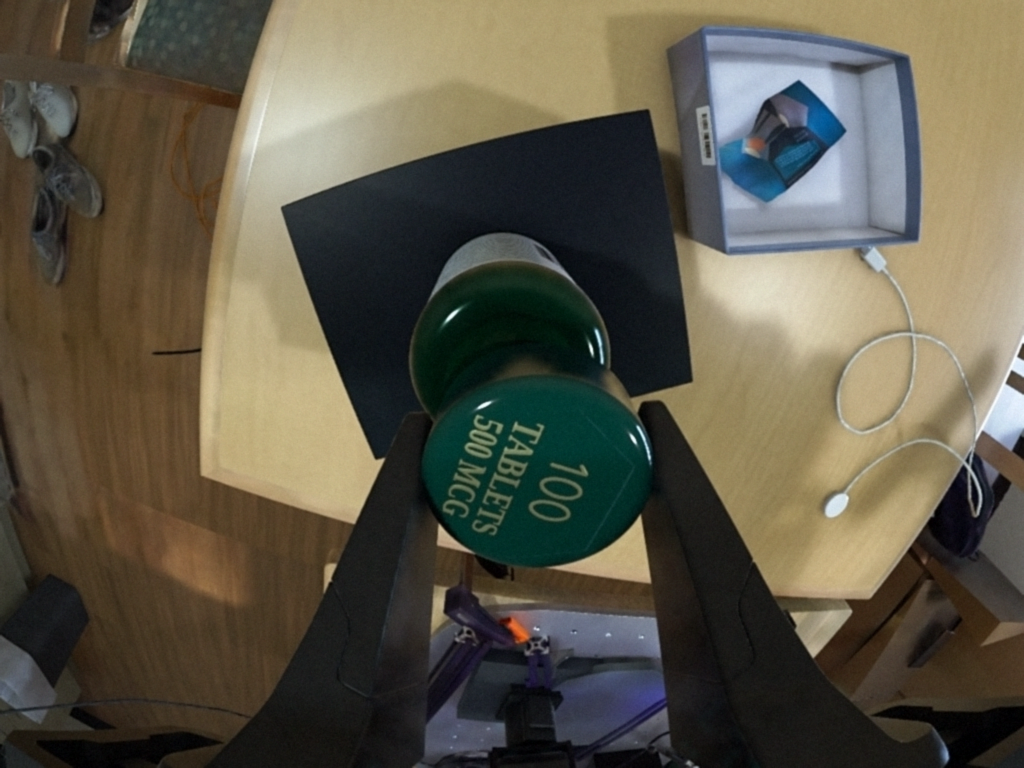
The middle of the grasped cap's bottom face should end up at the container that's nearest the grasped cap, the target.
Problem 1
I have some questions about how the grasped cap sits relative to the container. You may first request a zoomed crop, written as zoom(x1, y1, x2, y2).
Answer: zoom(350, 270, 720, 640)
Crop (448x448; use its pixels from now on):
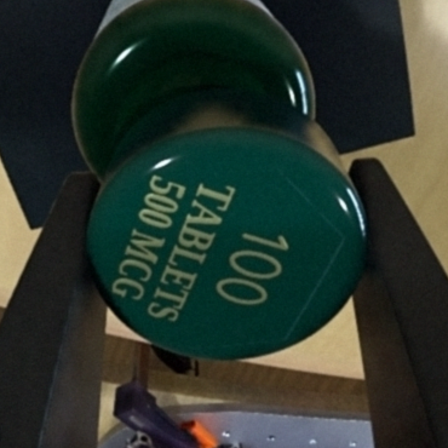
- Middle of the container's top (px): (201, 172)
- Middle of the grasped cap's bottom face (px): (225, 201)
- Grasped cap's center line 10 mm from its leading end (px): (226, 235)
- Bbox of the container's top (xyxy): [108, 84, 294, 249]
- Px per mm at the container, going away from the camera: 5.4
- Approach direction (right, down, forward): [-0.05, -0.40, 0.91]
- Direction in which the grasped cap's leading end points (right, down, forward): [0.02, -0.41, 0.91]
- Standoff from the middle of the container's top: 4.2 mm
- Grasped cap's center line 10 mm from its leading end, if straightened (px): (231, 234)
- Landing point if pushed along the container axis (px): (223, 188)
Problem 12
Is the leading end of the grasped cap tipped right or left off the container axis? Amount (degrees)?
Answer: 4° right
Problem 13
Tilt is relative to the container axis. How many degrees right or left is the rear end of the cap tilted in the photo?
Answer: 4° left.
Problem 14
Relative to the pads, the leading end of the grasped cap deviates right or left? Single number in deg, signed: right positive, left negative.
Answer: 0
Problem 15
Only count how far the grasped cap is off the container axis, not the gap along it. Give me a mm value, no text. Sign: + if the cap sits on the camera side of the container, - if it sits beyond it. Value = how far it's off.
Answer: -3.6
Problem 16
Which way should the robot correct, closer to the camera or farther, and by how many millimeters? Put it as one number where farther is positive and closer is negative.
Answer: -3.6 mm
